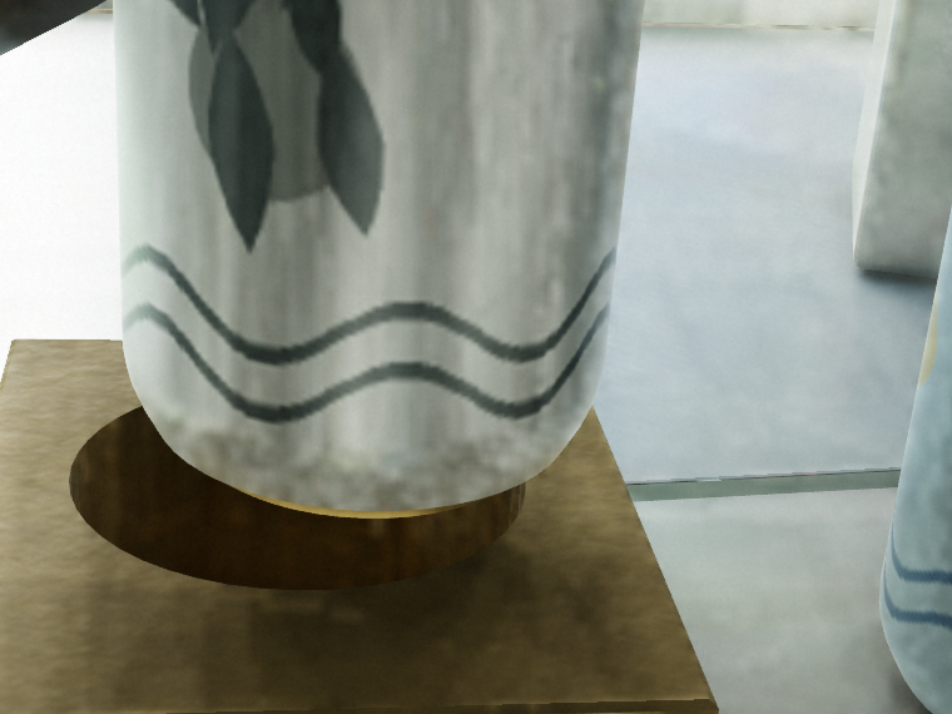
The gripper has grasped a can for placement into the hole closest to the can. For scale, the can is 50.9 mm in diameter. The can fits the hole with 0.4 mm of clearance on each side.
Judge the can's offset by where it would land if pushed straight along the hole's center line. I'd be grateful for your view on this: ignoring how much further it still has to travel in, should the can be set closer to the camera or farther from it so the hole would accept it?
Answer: farther
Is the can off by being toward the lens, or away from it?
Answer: Toward the lens, 7 mm.
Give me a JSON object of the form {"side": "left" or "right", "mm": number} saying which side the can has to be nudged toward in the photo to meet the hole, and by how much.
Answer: {"side": "left", "mm": 7}
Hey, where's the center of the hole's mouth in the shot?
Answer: (302, 473)
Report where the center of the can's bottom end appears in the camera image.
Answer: (363, 434)
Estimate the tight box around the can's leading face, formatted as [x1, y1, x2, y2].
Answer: [173, 357, 548, 527]
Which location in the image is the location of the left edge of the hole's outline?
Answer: (71, 467)
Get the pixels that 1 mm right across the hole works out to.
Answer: 8.8
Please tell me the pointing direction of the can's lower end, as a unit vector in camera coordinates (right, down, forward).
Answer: [-0.09, 0.88, 0.46]
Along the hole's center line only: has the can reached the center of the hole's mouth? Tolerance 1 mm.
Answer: no
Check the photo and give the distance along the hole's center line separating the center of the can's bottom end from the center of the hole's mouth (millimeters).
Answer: 9 mm
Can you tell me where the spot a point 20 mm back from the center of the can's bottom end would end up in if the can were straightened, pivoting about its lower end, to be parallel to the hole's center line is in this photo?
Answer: (370, 264)
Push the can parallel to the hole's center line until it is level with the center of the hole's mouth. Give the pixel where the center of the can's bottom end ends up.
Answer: (361, 503)
